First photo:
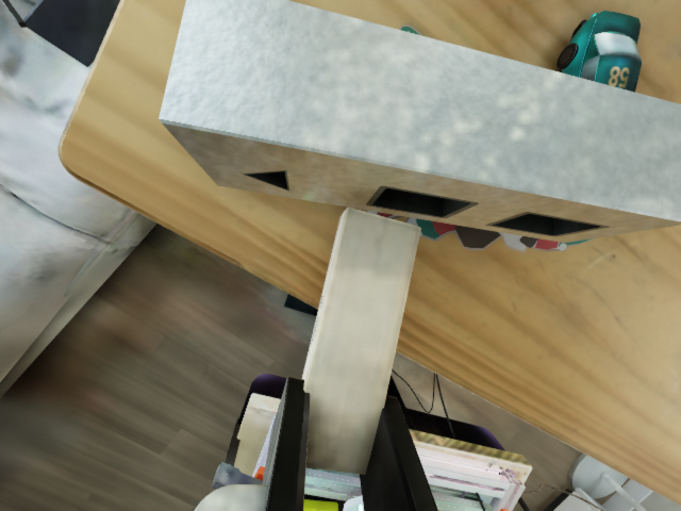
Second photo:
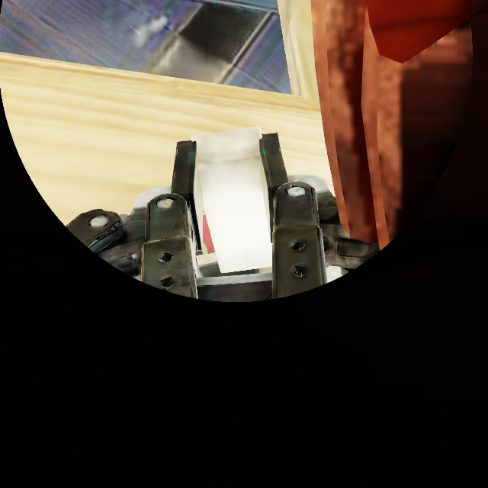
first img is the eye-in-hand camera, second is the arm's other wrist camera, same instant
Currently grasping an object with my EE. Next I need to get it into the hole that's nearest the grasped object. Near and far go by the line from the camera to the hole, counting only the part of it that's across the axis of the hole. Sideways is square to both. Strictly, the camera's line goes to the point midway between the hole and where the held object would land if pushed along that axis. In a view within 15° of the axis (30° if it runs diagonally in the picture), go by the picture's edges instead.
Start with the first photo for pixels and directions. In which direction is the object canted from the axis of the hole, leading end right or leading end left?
right

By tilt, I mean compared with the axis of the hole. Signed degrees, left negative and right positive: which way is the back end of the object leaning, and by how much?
-7°

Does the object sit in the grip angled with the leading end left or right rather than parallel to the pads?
left

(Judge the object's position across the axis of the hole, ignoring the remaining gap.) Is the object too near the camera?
No

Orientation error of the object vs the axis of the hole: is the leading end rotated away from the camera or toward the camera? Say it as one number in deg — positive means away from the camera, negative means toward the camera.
-1
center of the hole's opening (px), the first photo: (417, 204)
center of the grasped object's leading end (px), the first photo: (378, 220)
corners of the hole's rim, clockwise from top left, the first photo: (386, 188), (472, 203), (442, 217), (371, 205)
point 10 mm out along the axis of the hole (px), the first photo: (415, 234)
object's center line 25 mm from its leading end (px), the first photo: (362, 294)
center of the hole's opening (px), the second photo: (227, 277)
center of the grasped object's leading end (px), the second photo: (246, 257)
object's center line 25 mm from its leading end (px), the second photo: (241, 227)
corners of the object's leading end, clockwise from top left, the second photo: (218, 248), (271, 241), (274, 266), (220, 274)
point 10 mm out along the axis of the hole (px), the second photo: (222, 267)
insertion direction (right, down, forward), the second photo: [0.19, 0.47, 0.86]
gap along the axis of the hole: 6 mm
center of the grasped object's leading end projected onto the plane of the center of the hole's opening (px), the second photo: (248, 263)
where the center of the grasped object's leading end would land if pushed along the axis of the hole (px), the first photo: (380, 203)
